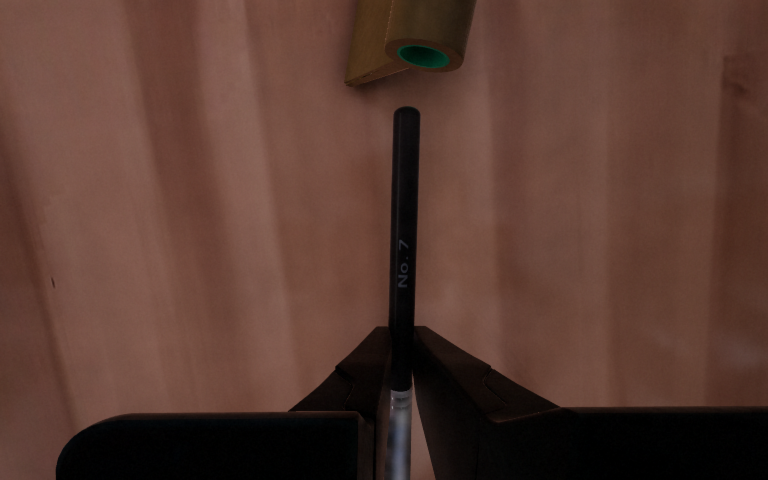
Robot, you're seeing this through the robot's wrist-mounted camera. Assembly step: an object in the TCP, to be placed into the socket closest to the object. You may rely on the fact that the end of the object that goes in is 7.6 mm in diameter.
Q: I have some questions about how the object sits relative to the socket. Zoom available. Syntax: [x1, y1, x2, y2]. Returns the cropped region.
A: [300, 20, 540, 260]
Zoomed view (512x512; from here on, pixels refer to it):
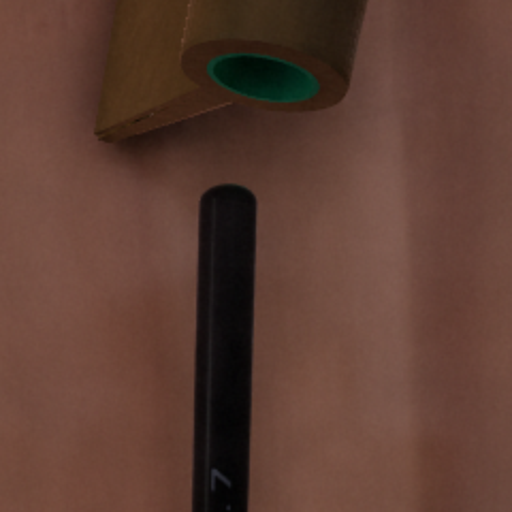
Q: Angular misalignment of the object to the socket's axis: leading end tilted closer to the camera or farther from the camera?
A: closer
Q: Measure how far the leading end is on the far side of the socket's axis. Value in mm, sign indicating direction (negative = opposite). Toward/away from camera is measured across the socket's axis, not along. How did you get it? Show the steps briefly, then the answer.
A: Leading end at (228, 184), socket at (262, 79)
Gap along the axis ≈ 12.3 mm
Pushed straight in, it lands at (249, 77)
Its miss has a component of 0.6 px farther from the camera
Scale that way ≈ 3.29 px/mm
Offset = 0.6 / 3.29 = 0.2 mm
=> 0.2
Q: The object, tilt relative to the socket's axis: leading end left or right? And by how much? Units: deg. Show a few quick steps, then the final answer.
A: Leading end at (228, 184)
30 mm back along its center line: (221, 428)
If it were straight, that would be at (180, 426)
The difference has a component of 41.7 px right
At about 7.77 px/mm, that's 41.7 / 7.77 = 5.4 mm
Its rear end leans asin(5.4 / 30) = 10° that way, so its leading end points left
=> left, 10°
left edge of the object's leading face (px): (200, 183)
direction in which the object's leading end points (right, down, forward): [0.01, -0.98, -0.22]
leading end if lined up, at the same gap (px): (241, 186)
